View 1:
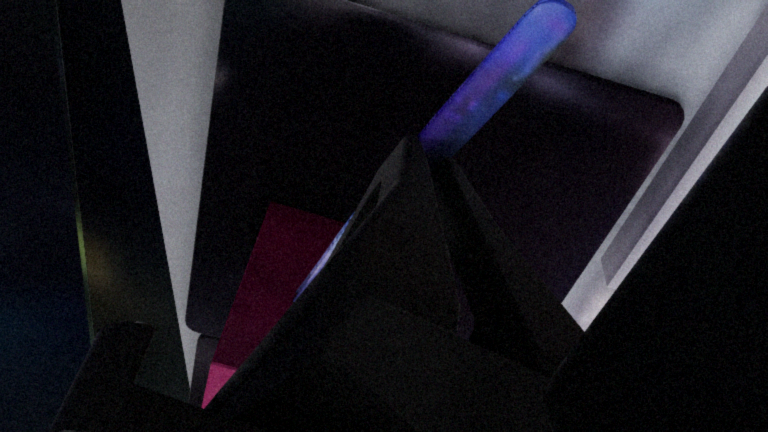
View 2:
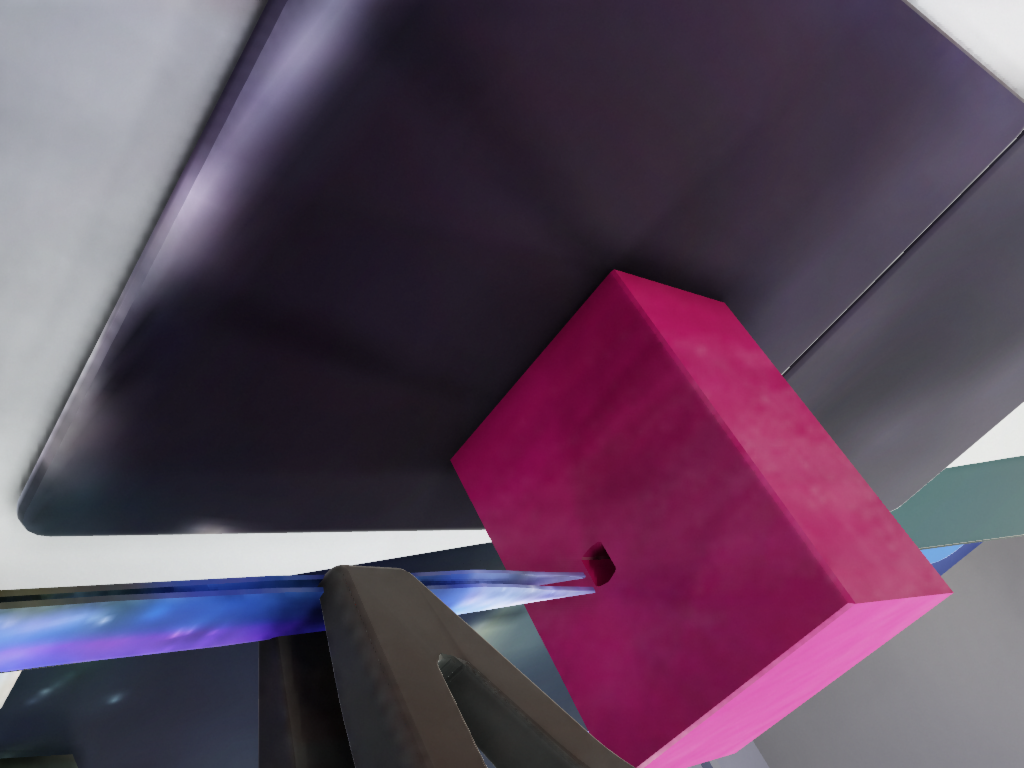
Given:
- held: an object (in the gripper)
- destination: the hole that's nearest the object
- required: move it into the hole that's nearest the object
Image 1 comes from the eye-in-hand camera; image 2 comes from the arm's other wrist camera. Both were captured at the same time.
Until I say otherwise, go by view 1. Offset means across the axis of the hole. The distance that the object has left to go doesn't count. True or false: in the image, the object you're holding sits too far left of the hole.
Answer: True
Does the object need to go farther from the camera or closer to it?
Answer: Farther from the camera, by 2.3 mm.
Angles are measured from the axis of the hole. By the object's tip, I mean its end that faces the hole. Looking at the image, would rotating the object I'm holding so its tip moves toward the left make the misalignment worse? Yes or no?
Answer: Yes
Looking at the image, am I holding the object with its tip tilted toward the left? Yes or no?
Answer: Yes
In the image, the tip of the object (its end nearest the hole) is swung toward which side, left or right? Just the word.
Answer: left
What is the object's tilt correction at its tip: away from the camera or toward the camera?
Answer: The tip needs 9° toward the camera.
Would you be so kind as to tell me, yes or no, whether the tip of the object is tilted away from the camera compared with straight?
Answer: Yes
